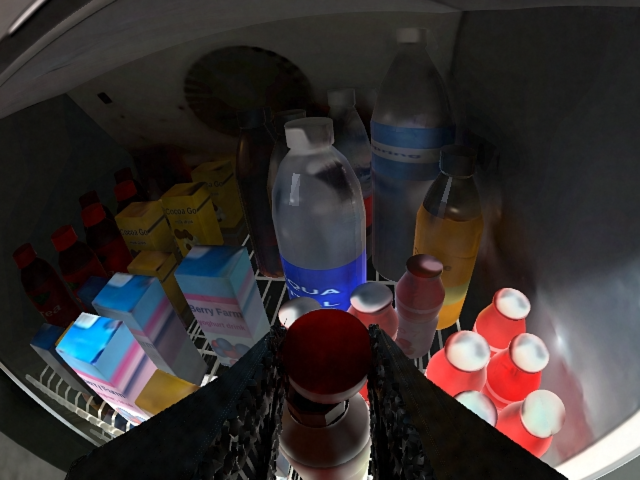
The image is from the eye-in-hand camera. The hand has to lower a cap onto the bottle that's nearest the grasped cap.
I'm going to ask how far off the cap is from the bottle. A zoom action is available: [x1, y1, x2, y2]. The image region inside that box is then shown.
[270, 260, 450, 440]
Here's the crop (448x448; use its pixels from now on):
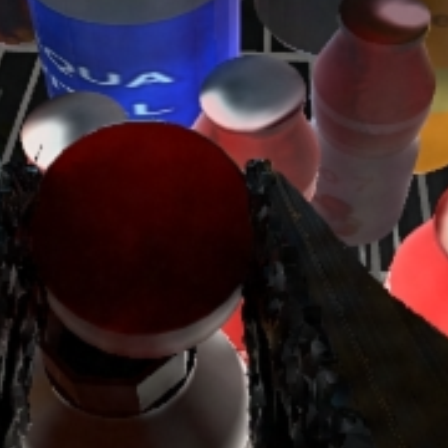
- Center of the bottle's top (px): (111, 318)
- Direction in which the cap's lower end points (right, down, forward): [0.04, 0.61, 0.79]
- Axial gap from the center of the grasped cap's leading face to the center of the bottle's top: 15.9 mm
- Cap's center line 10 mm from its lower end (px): (143, 233)

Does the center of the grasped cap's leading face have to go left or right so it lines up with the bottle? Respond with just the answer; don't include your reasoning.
Left

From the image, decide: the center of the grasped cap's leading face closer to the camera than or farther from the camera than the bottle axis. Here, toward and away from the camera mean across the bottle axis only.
Farther

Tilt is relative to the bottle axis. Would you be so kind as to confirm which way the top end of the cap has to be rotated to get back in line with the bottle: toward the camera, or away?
Away
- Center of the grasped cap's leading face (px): (144, 252)
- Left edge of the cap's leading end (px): (37, 269)
